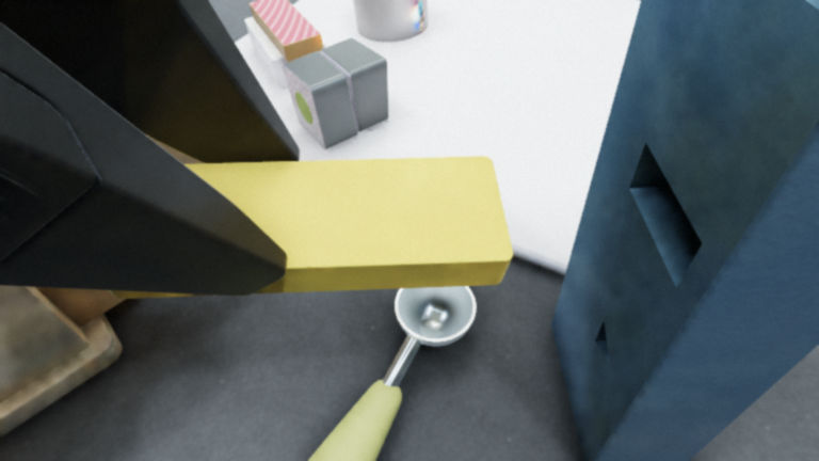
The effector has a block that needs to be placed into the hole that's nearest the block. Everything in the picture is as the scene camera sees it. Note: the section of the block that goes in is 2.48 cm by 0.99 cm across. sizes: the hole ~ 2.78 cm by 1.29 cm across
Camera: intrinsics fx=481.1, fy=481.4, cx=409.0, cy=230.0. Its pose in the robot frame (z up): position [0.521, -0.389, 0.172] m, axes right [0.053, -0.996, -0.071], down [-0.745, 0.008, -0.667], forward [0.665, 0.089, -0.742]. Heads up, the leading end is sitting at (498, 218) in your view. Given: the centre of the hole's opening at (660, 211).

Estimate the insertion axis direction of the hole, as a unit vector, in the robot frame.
[0.07, -1.00, 0.00]
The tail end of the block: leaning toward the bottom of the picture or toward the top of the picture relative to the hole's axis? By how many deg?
up, 1°
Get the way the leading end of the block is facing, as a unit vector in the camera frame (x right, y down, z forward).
[1.00, -0.04, 0.06]
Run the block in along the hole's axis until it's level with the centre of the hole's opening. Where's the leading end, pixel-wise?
(660, 209)
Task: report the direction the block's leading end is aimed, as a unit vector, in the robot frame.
[0.12, -0.99, -0.09]
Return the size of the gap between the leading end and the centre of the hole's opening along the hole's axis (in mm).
31.8 mm
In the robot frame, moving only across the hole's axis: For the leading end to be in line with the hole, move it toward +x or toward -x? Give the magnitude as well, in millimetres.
-x, 0.3 mm
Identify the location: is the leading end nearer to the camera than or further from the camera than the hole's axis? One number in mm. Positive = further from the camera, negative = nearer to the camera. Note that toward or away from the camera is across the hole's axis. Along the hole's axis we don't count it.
-0.1
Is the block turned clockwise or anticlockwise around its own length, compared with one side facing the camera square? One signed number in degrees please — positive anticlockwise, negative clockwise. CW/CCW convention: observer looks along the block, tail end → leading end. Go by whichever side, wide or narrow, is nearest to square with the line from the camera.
34
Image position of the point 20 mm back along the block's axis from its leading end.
(399, 222)
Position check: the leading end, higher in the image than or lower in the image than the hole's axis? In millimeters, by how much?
higher, 0.5 mm
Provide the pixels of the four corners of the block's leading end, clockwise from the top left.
(493, 155), (515, 260), (504, 284), (485, 185)
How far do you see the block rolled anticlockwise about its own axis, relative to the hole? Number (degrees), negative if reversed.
-10
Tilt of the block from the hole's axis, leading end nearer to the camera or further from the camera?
further
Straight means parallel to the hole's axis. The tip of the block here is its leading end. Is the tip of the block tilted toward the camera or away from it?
away
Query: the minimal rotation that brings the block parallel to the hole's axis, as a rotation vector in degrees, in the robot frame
[-5, 0, -3]
